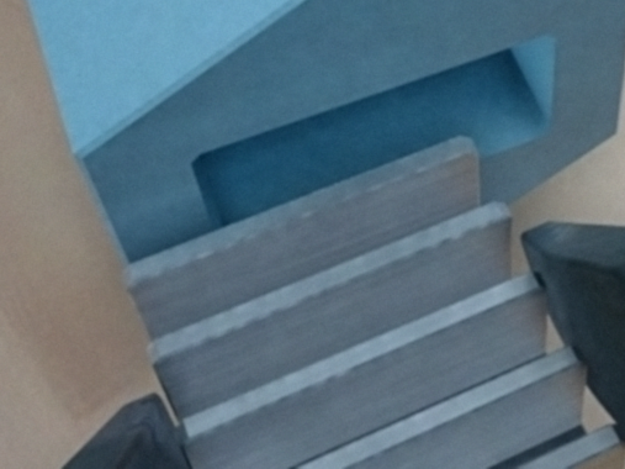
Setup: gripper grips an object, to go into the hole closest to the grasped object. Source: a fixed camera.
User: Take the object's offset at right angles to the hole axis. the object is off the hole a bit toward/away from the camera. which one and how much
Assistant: away, 9.1 mm

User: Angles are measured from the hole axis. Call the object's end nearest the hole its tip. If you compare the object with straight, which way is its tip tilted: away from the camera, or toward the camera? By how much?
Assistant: Away from the camera, 2 degrees

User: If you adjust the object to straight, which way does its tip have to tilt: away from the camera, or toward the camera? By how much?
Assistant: Toward the camera, 2 degrees

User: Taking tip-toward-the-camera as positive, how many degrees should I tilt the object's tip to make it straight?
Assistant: 2 degrees

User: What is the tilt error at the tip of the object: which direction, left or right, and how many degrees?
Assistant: Left, 2°

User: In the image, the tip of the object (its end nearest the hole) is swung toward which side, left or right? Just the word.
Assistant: left

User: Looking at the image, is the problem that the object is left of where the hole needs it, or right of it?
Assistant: It's left of it.

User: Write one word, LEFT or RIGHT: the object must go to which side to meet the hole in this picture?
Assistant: RIGHT

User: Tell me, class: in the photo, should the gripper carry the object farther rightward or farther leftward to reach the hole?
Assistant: It should carry it farther rightward.
